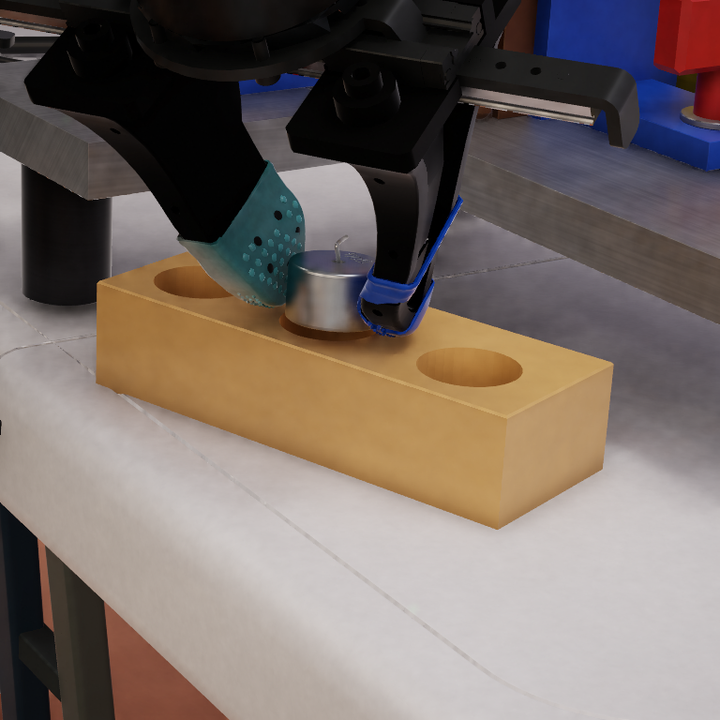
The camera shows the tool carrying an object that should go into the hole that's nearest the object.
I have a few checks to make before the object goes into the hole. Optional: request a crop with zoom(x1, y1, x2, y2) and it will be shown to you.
zoom(250, 150, 480, 380)
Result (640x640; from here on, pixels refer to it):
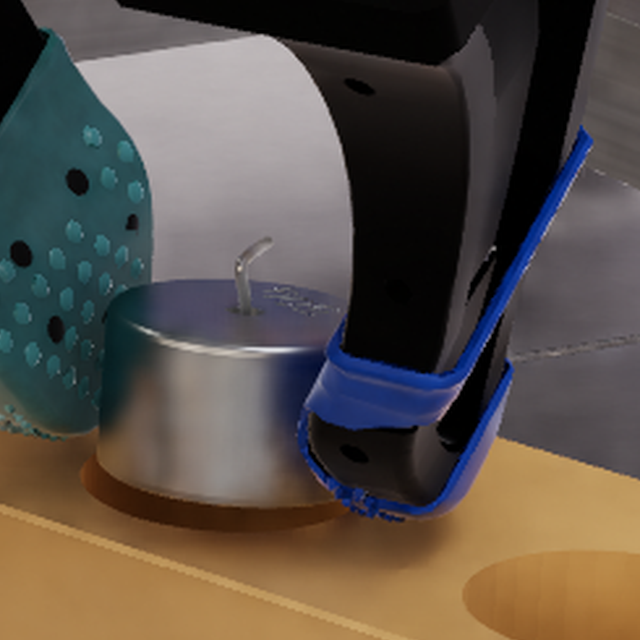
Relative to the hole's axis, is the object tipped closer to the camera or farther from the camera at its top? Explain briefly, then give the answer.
If it were straight, the object would be seen about 70° from end-on
It's seen about 74° from end-on
Its top leans 74 - 70 = 4° farther from the camera, so its bottom points closer to the camera
=> Farther
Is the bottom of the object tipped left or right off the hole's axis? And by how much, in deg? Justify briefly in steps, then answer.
Bottom at (233, 471)
20 mm back along its center line: (250, 254)
If it were straight, that would be at (244, 258)
The difference has a component of 5.3 px right
At about 11.34 px/mm, that's 5.3 / 11.34 = 0.5 mm
Its top leans asin(0.5 / 20) = 1° that way, so its bottom points left
=> 1° left
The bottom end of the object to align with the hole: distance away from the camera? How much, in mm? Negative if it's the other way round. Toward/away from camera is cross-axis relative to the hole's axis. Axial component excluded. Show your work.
Bottom at (233, 471), hole at (222, 480)
Gap along the axis ≈ 2.3 mm
Pushed straight in, it lands at (231, 495)
Its miss has a component of 14.4 px closer to the camera
Scale that way ≈ 3.9 px/mm
Offset = 14.4 / 3.9 = 3.7 mm
=> 3.7
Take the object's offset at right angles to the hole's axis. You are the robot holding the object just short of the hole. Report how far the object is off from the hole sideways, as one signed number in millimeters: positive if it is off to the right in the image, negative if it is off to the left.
+0.9 mm
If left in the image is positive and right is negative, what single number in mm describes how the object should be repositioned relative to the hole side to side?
+0.9 mm
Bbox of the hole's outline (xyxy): [80, 431, 364, 532]
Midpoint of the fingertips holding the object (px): (249, 436)
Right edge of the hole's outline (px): (365, 488)
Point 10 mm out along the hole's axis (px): (228, 376)
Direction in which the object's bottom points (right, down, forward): [-0.08, 0.96, 0.28]
